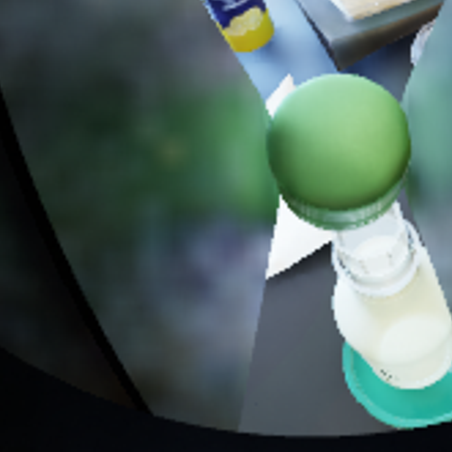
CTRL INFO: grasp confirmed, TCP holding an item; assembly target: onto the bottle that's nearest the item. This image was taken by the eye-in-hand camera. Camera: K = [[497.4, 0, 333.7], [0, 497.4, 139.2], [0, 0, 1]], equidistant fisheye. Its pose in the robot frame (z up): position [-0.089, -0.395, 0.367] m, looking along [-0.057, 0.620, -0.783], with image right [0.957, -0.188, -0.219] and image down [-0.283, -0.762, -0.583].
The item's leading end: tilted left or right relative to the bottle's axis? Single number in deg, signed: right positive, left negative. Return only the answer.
-6

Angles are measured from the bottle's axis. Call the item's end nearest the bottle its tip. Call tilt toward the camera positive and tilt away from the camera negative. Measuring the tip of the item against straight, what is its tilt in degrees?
-18°

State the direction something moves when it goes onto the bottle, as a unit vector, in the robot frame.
[0.00, 0.00, -1.00]

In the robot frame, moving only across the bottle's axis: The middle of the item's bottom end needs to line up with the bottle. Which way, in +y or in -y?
+y

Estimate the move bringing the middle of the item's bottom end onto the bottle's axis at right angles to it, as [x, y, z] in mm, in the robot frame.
[0.5, 5.7, 0.0]

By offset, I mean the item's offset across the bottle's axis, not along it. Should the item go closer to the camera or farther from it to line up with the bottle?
Farther

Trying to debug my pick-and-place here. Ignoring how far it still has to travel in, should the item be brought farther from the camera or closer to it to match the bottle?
Farther

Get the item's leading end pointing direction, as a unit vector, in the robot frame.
[-0.14, 0.30, -0.94]

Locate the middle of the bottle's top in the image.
(366, 224)

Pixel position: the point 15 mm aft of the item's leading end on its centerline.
(338, 141)

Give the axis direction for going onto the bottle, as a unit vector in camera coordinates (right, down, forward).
[0.22, 0.58, 0.78]

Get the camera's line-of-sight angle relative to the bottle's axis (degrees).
28 degrees

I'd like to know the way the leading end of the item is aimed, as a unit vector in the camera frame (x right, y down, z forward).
[0.02, 0.36, 0.93]

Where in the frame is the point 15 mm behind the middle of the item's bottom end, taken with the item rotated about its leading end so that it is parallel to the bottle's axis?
(321, 121)

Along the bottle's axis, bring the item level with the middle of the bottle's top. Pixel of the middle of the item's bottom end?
(369, 243)
